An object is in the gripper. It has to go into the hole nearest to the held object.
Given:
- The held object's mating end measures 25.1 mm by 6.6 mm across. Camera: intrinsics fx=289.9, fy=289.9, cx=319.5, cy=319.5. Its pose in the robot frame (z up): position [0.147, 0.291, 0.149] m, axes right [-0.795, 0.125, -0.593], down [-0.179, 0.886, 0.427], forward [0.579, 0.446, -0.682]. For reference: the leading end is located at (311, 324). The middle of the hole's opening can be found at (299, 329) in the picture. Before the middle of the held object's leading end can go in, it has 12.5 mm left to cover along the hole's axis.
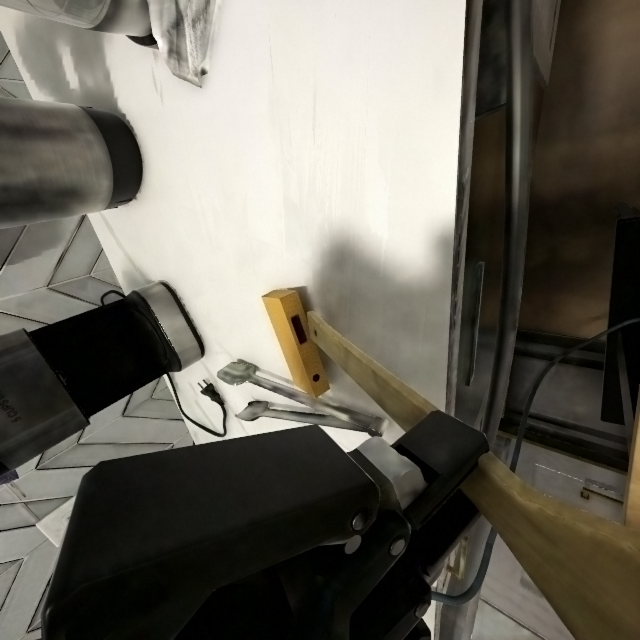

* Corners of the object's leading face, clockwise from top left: (306, 312), (313, 310), (316, 336), (309, 338)
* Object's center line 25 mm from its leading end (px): (320, 332)
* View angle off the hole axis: 29°
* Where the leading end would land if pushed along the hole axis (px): (304, 322)
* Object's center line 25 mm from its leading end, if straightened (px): (326, 328)
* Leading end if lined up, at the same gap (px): (305, 331)

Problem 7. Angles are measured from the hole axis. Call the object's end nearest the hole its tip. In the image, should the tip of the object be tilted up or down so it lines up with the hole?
down

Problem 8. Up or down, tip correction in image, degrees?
Down 11°

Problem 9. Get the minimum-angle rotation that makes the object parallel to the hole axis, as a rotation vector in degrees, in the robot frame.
[4, -14, 2]

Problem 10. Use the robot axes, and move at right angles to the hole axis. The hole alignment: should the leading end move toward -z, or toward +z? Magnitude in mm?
+z, 7.3 mm

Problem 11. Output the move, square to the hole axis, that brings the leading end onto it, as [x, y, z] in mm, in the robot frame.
[1.5, 4.0, 7.3]

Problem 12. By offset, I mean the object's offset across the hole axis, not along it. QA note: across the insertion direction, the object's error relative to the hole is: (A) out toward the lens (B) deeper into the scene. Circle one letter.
B

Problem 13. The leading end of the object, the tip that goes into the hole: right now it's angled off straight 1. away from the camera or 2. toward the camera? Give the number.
1

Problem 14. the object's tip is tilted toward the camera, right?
no

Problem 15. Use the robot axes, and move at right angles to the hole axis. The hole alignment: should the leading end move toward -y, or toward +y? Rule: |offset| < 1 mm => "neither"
+y

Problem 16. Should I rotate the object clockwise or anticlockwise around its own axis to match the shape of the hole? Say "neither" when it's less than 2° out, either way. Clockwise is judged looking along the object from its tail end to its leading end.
Anticlockwise

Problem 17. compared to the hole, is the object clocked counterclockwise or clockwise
clockwise
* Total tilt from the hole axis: 14°
